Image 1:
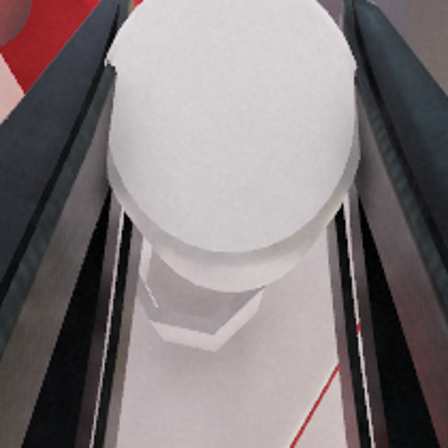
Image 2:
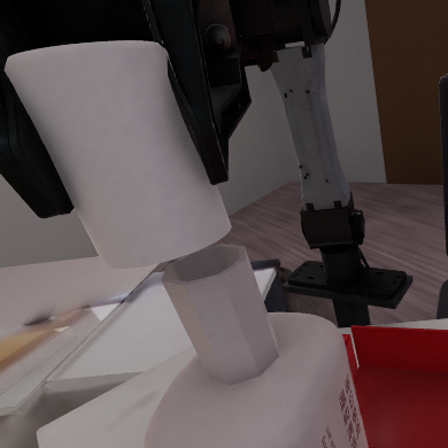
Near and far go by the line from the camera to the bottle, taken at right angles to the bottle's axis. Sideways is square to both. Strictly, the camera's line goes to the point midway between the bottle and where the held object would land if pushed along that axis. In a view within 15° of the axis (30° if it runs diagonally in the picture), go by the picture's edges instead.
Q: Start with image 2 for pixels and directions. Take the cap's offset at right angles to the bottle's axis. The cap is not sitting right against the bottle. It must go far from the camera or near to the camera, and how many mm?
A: Far from the camera, by 6 mm.

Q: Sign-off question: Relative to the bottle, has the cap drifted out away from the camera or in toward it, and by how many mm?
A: In toward the camera, 6 mm

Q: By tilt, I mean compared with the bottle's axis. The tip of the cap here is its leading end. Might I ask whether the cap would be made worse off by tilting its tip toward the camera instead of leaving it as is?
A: Yes

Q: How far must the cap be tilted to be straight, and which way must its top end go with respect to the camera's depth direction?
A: 4 degrees, top end toward the camera

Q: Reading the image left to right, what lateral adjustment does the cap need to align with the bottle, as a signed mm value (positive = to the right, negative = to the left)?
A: +5 mm

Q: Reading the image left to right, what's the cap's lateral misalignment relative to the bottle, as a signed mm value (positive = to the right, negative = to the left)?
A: -5 mm

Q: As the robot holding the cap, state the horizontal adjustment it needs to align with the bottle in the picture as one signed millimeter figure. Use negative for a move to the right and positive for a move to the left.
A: -5 mm
